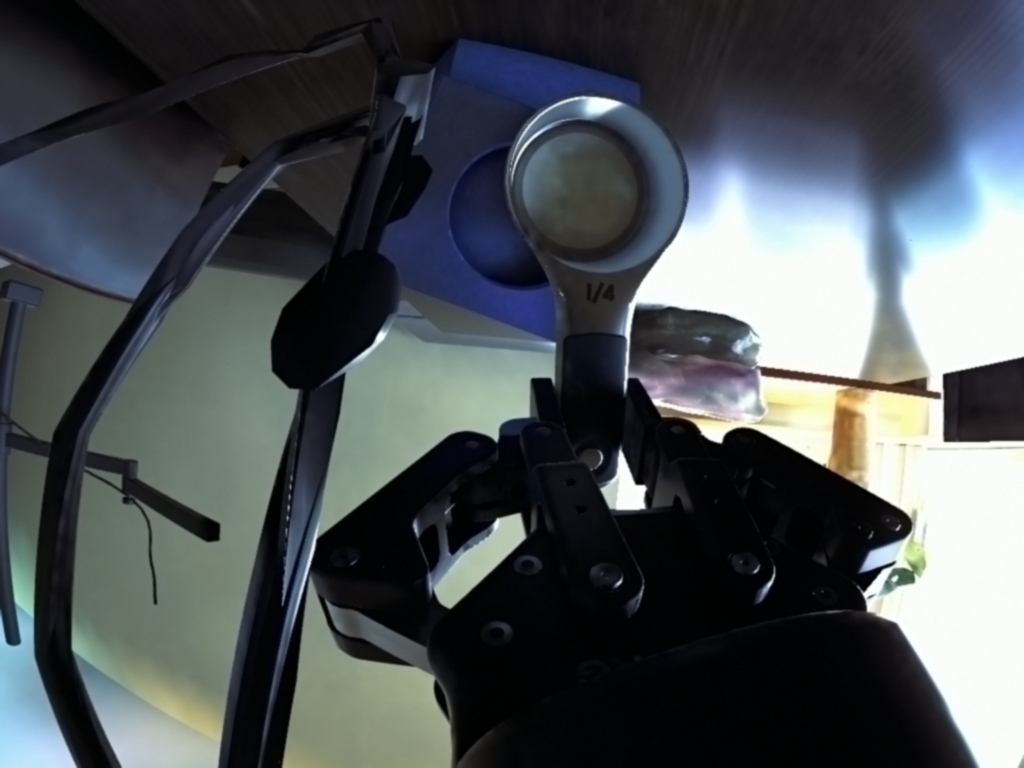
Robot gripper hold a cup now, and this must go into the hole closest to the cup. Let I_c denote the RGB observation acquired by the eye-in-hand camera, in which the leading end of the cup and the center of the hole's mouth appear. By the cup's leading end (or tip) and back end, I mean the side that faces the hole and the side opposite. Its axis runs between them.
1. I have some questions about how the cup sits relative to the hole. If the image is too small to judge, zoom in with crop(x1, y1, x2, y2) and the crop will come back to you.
crop(420, 0, 800, 380)
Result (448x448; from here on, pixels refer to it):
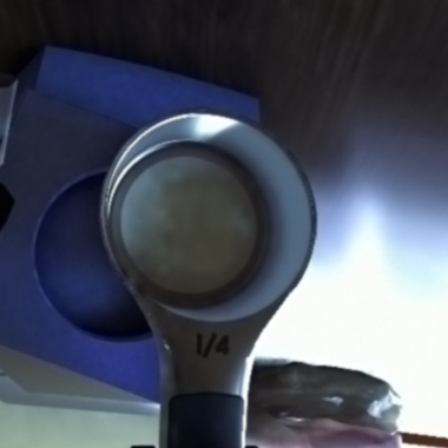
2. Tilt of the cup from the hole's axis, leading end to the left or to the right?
left
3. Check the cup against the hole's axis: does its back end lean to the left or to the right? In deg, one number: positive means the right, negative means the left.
+4
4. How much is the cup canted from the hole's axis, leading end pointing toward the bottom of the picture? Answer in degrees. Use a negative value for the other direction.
+2
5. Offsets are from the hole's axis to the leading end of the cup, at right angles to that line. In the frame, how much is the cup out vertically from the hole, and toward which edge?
9 mm, toward the top edge
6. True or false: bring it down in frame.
True
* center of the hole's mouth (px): [123, 253]
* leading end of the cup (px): [190, 224]
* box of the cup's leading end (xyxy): [102, 140, 271, 311]
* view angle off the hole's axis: 5°
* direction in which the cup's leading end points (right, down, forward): [-0.13, -0.29, 0.95]
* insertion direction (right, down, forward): [-0.06, -0.33, 0.94]
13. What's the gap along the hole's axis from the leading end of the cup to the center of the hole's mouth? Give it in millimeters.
Unclear from nearly end-on: roughly 0 to 11 mm. A side view would help.
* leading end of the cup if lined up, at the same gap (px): [125, 253]
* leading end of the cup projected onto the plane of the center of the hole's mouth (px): [186, 225]
